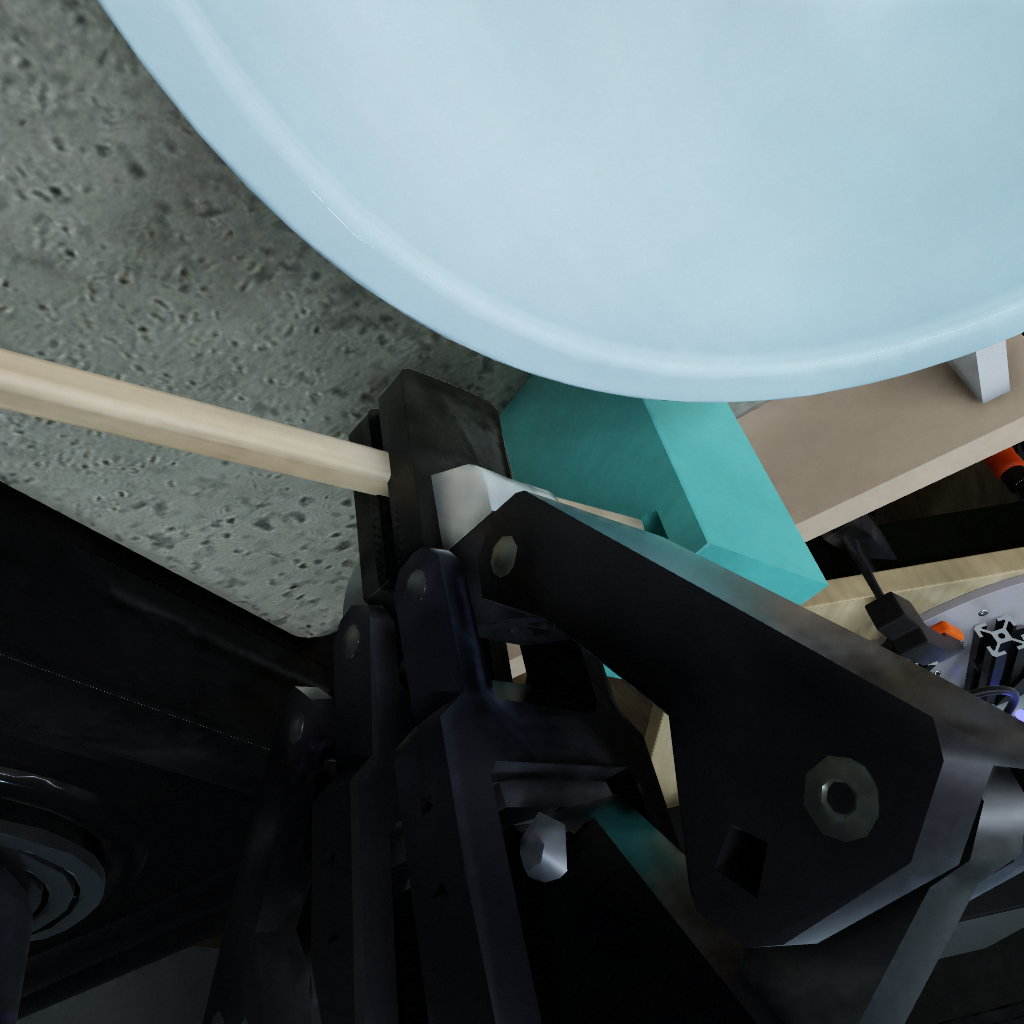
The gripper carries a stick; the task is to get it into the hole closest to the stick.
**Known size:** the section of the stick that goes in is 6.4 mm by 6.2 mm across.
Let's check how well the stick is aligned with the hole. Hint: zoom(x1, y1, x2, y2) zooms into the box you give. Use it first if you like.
zoom(570, 490, 690, 610)
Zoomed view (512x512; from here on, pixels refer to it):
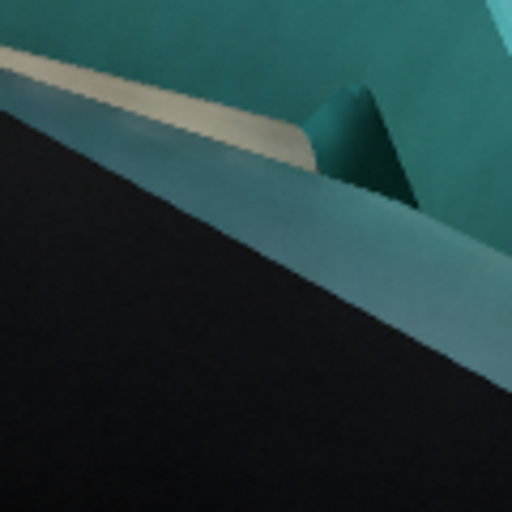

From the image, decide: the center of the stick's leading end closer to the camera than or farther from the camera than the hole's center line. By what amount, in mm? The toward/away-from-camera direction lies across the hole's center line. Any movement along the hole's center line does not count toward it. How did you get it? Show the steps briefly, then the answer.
Leading end at (281, 203), hole at (325, 212)
Gap along the axis ≈ 0.8 mm
Pushed straight in, it lands at (292, 206)
Its miss has a component of 32.5 px farther from the camera
Scale that way ≈ 13.49 px/mm
Offset = 32.5 / 13.49 = 2.4 mm
=> Farther, 2.4 mm

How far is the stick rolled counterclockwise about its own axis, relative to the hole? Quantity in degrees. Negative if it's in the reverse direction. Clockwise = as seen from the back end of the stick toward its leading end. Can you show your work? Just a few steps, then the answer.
Across its leading end, its midline runs from (262, 150) to (299, 256)
Matched to the hole, that would run from (258, 154) to (304, 252)
So it's rolled about 6° clockwise
=> -6

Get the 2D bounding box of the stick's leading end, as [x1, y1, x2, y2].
[220, 118, 344, 287]

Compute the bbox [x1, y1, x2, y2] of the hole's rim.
[227, 68, 429, 356]

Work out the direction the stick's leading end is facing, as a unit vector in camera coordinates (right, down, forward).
[0.76, 0.19, 0.62]
